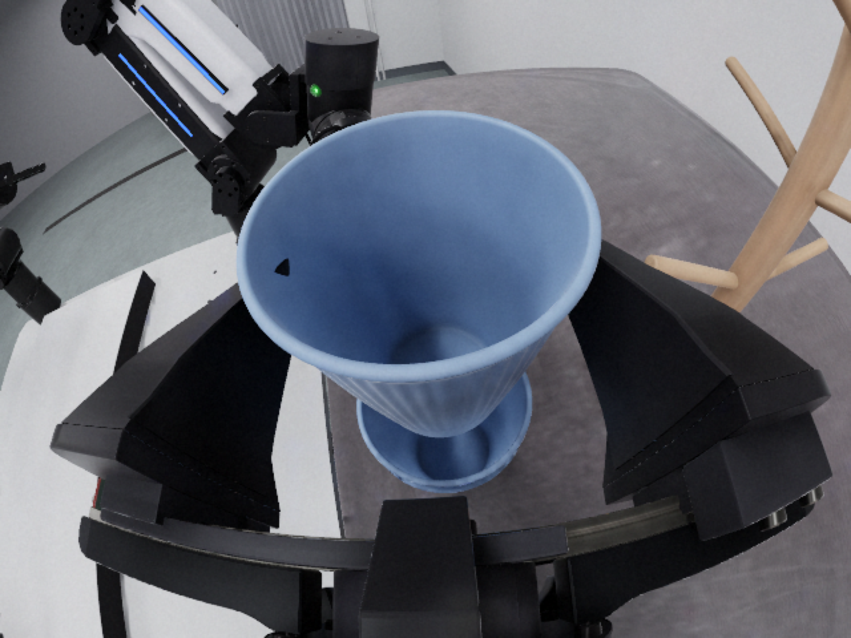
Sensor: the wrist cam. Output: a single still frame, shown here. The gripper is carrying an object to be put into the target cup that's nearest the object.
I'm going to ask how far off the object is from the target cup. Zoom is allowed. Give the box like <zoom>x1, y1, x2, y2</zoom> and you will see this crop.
<zoom>200, 90, 700, 590</zoom>
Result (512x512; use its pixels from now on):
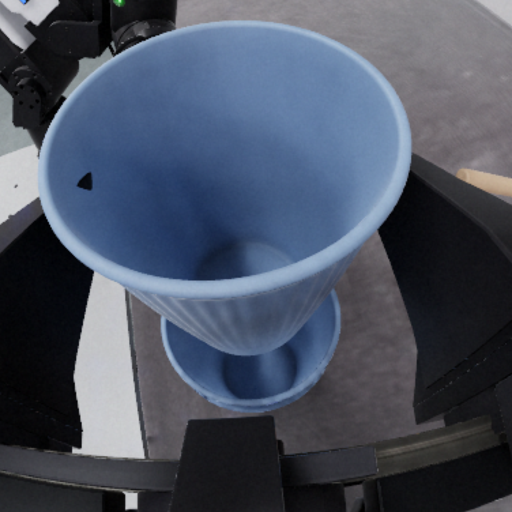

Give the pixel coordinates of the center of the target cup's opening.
(249, 314)

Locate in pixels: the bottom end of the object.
(247, 295)

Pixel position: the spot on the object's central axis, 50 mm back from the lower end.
(238, 241)

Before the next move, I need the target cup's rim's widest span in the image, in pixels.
169 px

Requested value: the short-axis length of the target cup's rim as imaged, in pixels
156 px

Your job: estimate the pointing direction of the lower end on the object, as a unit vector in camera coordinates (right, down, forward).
[0.10, 0.50, 0.86]

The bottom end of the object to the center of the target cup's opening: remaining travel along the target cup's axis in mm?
4 mm

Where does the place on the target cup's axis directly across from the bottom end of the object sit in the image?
(249, 311)

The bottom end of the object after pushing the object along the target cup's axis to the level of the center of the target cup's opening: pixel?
(248, 299)

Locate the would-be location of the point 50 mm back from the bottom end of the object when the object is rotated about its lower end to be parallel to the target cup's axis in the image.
(236, 234)

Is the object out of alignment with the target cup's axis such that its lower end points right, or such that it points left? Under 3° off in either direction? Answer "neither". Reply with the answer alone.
neither

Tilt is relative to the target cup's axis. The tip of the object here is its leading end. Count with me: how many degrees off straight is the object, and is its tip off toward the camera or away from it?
3.3 degrees, away from the camera.

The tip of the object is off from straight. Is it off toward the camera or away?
away

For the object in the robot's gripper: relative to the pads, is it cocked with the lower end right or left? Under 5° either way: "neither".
neither

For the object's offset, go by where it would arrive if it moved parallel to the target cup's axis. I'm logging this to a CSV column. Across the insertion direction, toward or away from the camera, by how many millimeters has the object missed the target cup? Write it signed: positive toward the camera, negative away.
-8

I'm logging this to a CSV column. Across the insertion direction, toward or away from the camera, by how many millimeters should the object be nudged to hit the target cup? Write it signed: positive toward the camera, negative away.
8
